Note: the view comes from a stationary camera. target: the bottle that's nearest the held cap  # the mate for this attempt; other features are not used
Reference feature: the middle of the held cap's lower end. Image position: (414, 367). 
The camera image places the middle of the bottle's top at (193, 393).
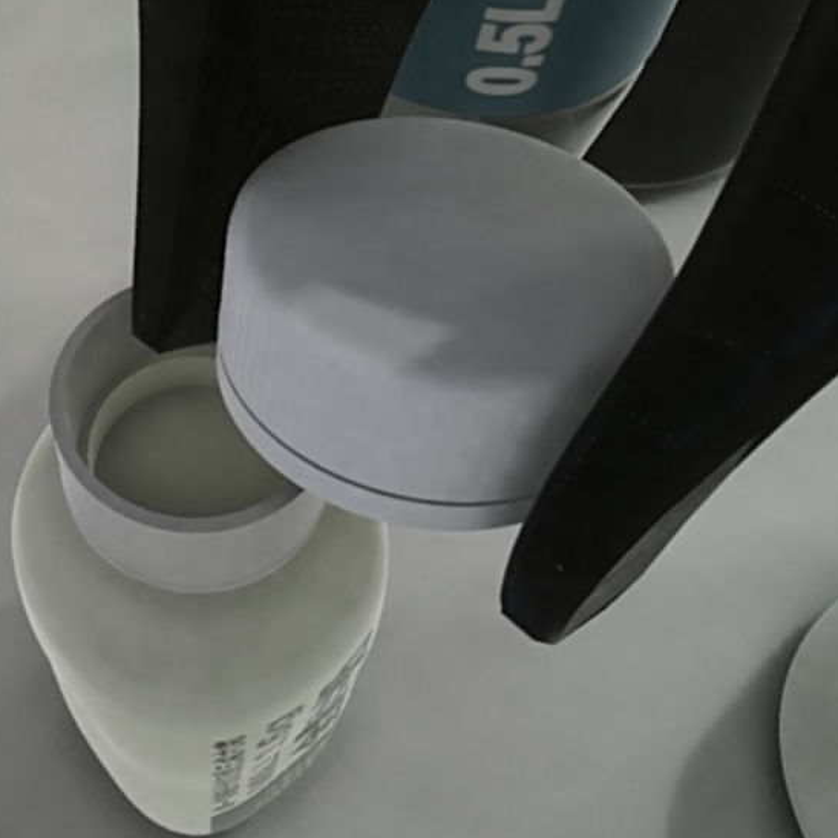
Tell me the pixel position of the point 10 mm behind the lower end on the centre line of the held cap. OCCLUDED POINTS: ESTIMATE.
(431, 293)

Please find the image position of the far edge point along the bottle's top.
(216, 273)

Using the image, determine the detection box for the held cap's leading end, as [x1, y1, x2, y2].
[216, 240, 624, 531]

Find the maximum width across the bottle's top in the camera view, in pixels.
294

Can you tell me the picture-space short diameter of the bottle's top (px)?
259

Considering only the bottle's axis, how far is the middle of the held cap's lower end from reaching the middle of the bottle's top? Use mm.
14.5 mm

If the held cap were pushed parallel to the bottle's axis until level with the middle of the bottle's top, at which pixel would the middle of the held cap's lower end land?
(393, 431)

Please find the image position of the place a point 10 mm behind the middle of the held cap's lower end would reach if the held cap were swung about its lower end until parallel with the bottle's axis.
(430, 313)

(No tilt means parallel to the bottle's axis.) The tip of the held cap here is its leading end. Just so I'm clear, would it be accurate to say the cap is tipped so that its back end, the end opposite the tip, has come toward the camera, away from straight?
No

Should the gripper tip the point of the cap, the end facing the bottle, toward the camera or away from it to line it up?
Away from it

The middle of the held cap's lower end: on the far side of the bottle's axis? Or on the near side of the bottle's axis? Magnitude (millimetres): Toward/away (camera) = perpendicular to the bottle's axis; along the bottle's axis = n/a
0.8 mm to the near side

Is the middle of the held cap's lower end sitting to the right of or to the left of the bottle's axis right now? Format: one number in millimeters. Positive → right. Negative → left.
22.4

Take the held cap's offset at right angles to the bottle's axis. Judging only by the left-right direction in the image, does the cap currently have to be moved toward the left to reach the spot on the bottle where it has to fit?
Yes
